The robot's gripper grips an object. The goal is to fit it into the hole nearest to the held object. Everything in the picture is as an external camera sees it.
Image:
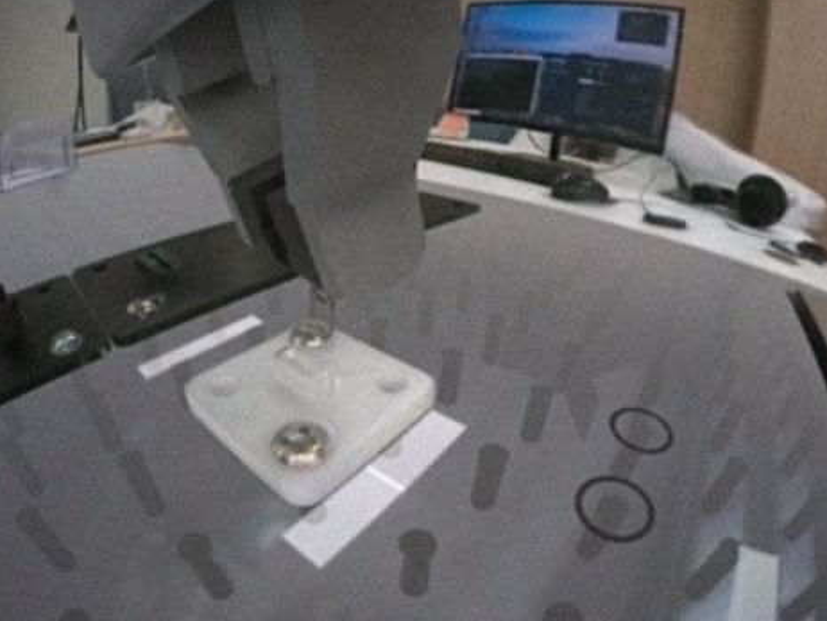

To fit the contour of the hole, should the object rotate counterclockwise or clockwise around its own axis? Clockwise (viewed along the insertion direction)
Counterclockwise

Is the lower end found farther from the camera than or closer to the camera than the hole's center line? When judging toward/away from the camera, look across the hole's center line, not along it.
Farther

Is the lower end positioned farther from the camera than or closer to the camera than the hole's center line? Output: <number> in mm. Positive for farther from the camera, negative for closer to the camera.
2.2

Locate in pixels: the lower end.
[321, 339]

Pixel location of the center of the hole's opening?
[303, 359]

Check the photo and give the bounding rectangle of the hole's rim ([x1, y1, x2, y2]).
[283, 348, 324, 372]

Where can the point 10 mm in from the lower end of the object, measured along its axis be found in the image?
[322, 292]

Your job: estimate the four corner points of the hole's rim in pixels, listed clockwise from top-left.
[283, 352], [292, 348], [324, 367], [315, 372]

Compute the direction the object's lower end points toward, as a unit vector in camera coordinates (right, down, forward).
[-0.14, 0.92, 0.36]

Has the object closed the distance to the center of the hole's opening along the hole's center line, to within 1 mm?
No

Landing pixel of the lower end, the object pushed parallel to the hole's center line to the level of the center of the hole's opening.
[322, 352]

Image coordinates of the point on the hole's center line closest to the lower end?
[302, 346]
